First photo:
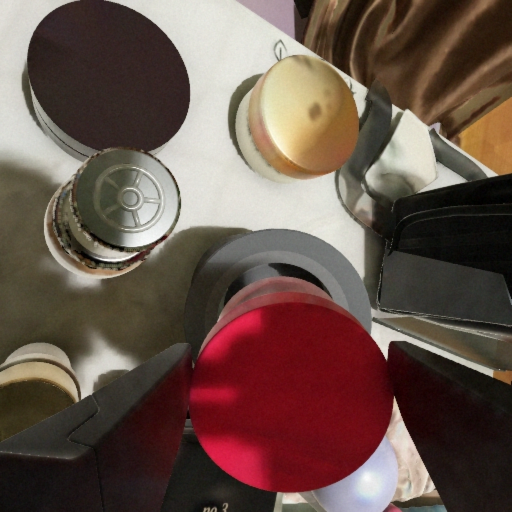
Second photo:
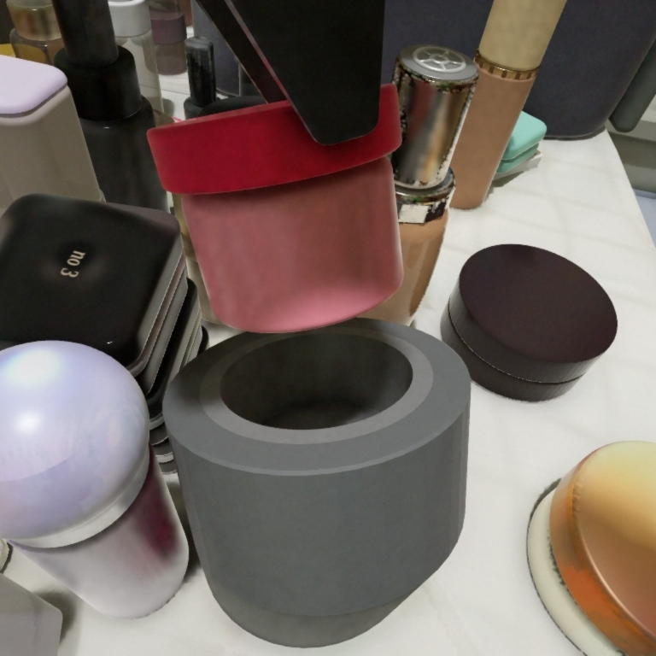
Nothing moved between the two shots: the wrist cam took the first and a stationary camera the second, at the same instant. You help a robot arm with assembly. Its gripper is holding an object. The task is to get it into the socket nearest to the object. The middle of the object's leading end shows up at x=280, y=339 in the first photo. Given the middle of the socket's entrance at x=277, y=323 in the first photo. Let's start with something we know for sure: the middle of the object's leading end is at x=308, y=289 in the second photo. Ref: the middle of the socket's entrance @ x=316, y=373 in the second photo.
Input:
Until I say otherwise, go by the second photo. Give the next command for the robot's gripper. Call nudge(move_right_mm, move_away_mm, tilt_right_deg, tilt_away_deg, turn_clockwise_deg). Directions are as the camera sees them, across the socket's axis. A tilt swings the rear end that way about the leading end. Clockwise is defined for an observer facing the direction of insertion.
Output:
nudge(0.0, 0.7, 5, 2, 0)

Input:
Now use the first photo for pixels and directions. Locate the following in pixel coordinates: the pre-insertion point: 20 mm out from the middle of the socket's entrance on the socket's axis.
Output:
x=278, y=335

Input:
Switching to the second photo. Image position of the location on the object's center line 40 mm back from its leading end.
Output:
x=275, y=124

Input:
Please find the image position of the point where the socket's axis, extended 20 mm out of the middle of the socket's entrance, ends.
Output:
x=309, y=306

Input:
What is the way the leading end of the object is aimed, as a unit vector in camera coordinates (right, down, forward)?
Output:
[0.17, 0.88, 0.44]

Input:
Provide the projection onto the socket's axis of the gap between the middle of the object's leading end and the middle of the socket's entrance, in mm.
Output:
24.8 mm

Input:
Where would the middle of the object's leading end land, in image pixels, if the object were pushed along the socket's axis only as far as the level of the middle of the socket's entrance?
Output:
x=316, y=374

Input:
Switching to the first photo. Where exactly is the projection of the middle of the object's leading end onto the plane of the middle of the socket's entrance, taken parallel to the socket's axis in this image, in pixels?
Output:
x=278, y=323

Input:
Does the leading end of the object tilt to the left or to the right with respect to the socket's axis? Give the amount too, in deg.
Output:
left, 2 deg
